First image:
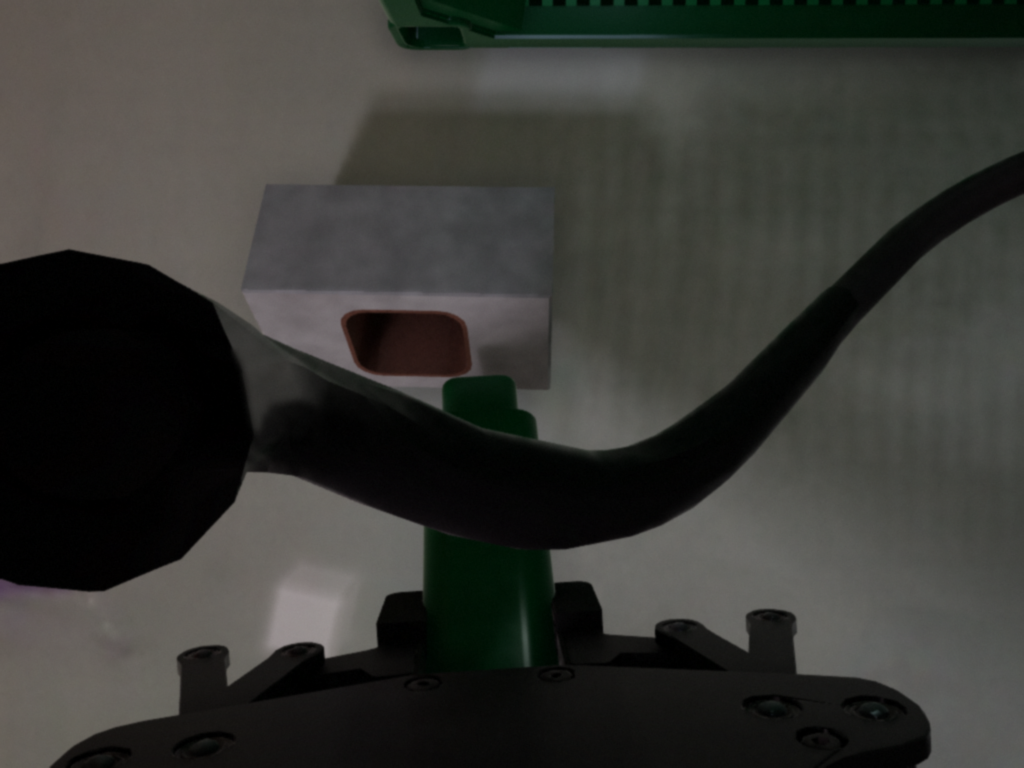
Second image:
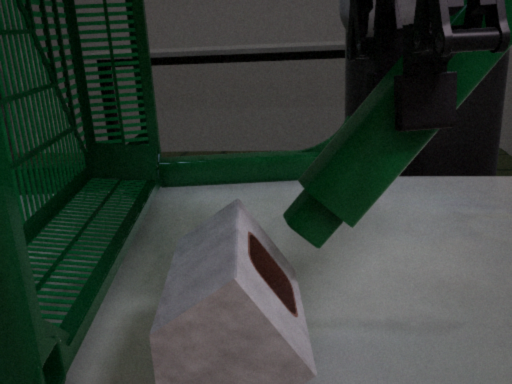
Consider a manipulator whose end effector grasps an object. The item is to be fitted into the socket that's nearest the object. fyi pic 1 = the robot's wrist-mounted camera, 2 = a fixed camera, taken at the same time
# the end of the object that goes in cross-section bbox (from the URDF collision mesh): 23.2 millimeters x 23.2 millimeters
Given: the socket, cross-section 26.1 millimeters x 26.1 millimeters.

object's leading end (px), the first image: (480, 399)
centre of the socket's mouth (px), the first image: (408, 345)
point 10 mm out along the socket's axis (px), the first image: (404, 382)
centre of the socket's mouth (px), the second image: (272, 272)
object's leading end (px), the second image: (300, 232)
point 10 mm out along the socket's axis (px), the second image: (296, 256)
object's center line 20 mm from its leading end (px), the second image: (335, 191)
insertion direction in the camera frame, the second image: [-0.81, 0.56, 0.17]
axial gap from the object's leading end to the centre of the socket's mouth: 14 mm
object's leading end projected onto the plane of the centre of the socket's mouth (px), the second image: (270, 252)
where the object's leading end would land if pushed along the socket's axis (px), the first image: (483, 347)
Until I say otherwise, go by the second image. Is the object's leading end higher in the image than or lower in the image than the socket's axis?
higher
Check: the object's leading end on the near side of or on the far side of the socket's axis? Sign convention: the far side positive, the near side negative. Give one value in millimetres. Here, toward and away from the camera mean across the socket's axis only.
16
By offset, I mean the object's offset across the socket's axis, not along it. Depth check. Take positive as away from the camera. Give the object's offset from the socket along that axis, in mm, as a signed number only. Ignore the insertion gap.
+16
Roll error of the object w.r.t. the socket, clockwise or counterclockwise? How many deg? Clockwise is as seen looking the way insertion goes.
1 degree clockwise
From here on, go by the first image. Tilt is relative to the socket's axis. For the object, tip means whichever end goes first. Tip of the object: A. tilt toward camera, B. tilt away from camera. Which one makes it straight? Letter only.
A
